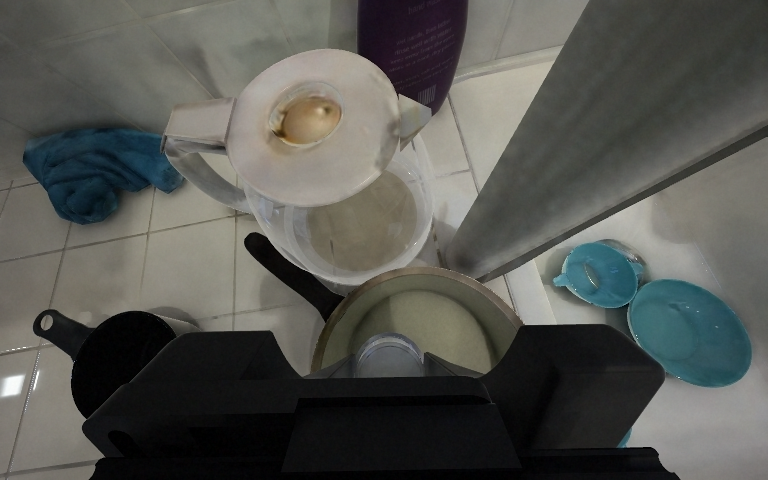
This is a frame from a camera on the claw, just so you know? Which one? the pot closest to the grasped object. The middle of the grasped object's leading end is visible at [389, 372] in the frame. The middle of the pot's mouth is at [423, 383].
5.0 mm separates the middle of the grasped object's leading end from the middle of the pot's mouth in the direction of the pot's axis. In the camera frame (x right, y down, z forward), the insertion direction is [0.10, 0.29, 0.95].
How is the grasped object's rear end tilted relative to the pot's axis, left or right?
right

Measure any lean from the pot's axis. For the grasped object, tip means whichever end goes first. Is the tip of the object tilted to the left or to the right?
The tip is tilted to the left.

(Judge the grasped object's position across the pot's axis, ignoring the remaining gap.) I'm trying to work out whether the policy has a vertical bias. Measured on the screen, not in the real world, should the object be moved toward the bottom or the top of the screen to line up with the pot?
Bottom

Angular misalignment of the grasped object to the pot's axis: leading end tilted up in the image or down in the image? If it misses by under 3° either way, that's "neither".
down

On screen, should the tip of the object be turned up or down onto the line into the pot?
up
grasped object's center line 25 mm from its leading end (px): [389, 376]
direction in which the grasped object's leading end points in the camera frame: [0.02, 0.40, 0.92]
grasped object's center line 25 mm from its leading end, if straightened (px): [386, 382]
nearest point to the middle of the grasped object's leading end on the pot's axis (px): [424, 385]
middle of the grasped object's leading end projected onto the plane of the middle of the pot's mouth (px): [390, 370]
